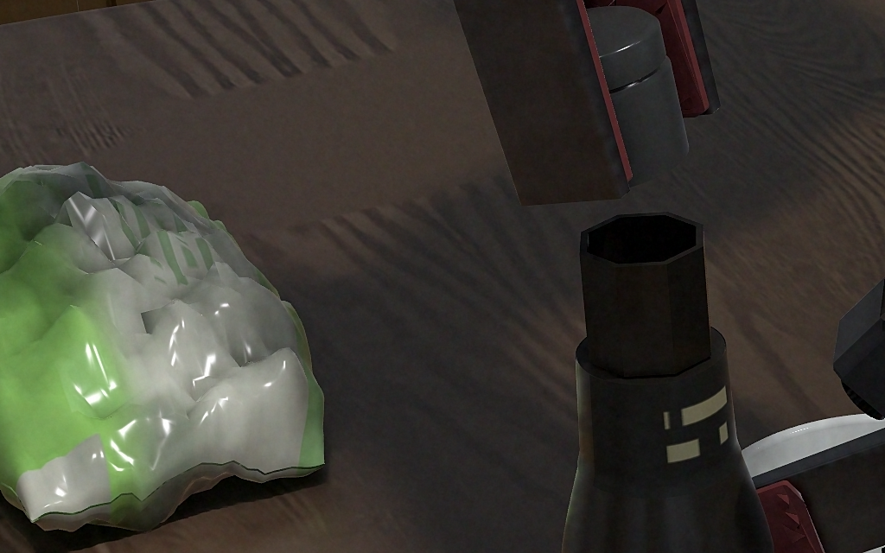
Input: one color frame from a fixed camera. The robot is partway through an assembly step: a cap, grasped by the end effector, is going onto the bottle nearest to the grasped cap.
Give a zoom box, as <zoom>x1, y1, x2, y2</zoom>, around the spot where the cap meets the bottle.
<zoom>530, 70, 800, 340</zoom>
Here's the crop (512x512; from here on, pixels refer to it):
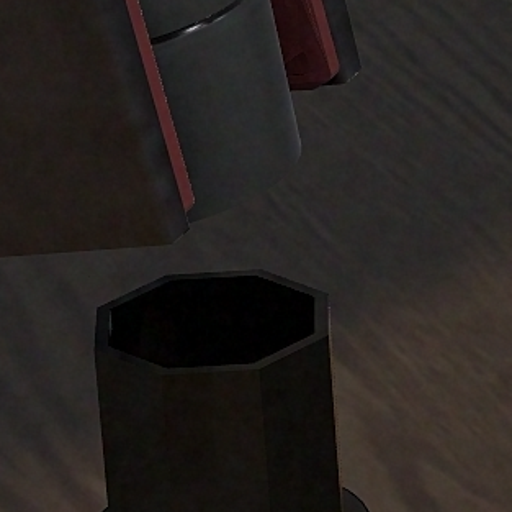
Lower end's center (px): (150, 177)
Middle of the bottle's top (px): (211, 320)
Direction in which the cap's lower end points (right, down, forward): [0.22, 0.90, 0.36]
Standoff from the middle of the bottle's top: 18.2 mm
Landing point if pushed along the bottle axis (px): (164, 339)
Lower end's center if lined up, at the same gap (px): (197, 159)
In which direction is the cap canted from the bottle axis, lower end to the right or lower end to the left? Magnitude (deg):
Right, 7 degrees
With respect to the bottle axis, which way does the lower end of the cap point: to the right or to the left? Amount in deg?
Right, 7 degrees
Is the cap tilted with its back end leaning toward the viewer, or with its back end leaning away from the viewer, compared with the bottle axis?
Away
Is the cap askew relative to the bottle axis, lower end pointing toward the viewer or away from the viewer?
Toward
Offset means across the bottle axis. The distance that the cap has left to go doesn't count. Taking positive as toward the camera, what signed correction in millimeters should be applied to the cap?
-3.5 mm
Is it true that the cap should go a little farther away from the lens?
Yes
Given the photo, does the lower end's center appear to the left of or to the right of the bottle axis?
Left
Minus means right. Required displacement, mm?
-4.9 mm
